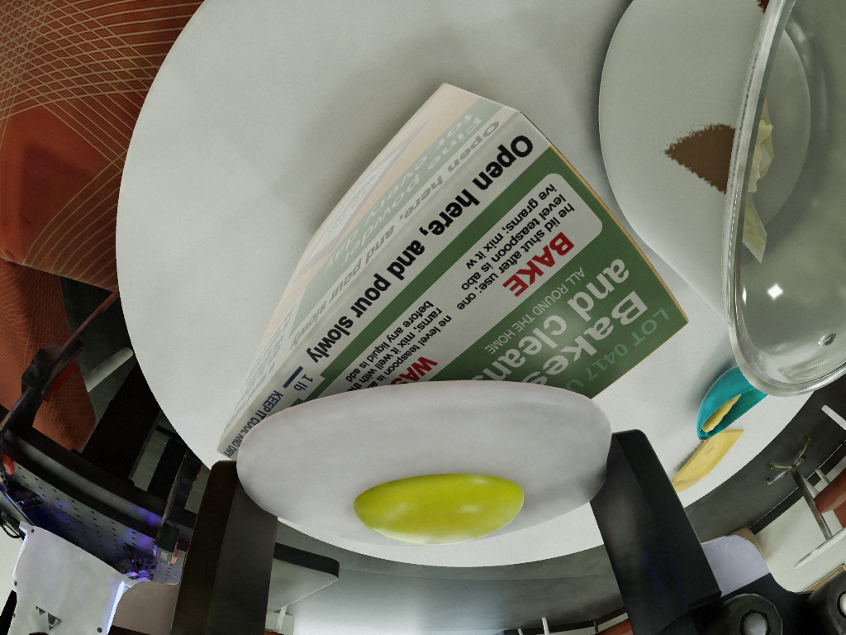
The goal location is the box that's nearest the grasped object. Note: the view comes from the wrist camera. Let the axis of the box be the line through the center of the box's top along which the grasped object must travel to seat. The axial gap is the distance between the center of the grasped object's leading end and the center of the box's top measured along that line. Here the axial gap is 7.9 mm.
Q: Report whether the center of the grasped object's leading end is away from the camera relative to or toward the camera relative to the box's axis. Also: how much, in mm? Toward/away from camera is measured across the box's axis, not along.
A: away, 13 mm
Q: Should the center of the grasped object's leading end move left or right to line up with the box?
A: left
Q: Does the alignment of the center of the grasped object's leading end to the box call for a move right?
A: no
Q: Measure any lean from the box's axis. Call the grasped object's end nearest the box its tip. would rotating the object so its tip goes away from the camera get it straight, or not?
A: yes
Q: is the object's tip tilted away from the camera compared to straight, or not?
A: no
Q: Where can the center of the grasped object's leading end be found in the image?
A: (436, 483)
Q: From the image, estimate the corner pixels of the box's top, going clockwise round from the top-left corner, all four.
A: (522, 103), (691, 324), (384, 528), (211, 453)
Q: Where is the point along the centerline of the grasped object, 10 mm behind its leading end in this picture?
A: (440, 532)
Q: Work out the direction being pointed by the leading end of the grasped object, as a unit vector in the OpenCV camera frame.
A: [-0.05, -0.68, 0.73]
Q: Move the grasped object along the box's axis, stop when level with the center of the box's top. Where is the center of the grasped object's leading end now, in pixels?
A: (434, 450)
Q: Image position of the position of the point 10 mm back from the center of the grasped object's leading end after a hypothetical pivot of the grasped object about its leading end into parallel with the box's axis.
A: (439, 529)
